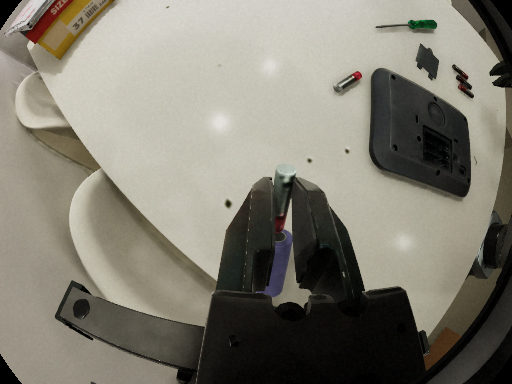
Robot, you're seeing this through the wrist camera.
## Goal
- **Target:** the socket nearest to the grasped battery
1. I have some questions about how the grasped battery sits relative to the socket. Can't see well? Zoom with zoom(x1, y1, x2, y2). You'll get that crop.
zoom(220, 170, 320, 270)
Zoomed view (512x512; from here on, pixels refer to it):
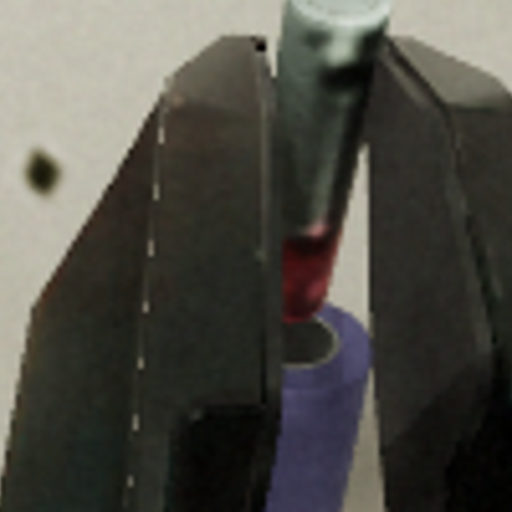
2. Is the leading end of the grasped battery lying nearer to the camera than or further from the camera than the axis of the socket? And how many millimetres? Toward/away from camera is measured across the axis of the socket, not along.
0 mm
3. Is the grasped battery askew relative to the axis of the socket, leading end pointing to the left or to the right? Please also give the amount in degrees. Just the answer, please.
2° left
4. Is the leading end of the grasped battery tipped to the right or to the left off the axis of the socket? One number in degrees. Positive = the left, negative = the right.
2
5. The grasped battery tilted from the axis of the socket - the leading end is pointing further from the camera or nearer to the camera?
further
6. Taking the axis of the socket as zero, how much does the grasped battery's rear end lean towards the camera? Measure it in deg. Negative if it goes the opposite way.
17
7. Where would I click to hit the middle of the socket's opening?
[286, 337]
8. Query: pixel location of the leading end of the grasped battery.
[283, 299]
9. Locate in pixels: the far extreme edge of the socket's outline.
[289, 312]
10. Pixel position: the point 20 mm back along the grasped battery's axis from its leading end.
[306, 179]
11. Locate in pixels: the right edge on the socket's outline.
[334, 343]
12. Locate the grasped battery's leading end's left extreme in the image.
[243, 292]
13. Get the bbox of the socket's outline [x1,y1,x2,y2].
[238, 311, 333, 365]
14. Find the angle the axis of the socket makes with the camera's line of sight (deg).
56
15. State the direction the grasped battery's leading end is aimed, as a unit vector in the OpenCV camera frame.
[-0.06, 0.77, 0.64]
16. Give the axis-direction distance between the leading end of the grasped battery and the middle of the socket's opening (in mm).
6
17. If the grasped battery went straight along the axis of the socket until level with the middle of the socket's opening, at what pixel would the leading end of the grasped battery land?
[278, 337]
